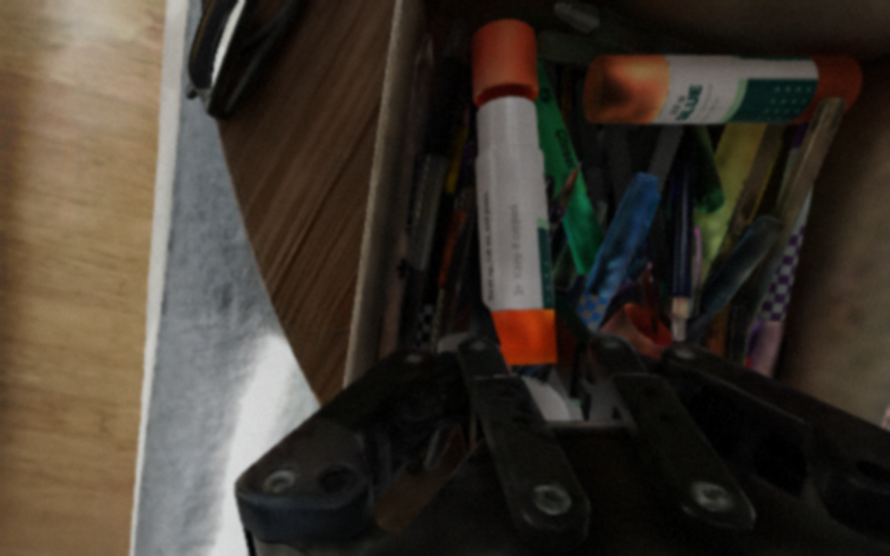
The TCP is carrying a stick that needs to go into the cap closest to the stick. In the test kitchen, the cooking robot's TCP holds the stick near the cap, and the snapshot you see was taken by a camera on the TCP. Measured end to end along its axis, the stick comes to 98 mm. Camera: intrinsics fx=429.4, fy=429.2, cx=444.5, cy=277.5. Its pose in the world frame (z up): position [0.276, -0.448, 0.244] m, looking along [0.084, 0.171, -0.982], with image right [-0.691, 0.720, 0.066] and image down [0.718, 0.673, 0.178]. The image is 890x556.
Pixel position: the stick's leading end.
[506, 113]
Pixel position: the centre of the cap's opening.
[505, 98]
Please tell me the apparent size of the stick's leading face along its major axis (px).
59 px
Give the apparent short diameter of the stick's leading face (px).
30 px
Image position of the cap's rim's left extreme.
[475, 101]
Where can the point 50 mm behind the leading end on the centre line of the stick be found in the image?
[513, 234]
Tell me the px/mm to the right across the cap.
2.5
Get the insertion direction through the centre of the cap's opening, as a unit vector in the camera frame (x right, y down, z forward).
[-0.04, -1.00, 0.04]
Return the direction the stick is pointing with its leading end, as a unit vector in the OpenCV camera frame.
[-0.04, -0.99, 0.14]
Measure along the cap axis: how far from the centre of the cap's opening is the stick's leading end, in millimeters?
7.5 mm
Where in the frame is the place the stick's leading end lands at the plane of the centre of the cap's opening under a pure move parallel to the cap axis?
[505, 94]
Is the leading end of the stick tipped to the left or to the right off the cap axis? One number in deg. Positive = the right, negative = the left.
-1
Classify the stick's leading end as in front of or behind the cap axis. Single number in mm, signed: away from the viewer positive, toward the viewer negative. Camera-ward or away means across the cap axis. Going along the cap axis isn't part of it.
-3.1
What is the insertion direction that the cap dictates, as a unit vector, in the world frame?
[-0.69, -0.69, -0.22]
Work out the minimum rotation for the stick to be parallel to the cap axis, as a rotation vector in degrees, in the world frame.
[-4, 4, 0]
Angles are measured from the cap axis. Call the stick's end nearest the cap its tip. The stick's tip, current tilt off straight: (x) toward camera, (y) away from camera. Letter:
y
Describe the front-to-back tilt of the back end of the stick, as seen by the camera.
Leaning toward the camera
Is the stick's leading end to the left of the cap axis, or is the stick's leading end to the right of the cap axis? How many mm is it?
0.0 mm
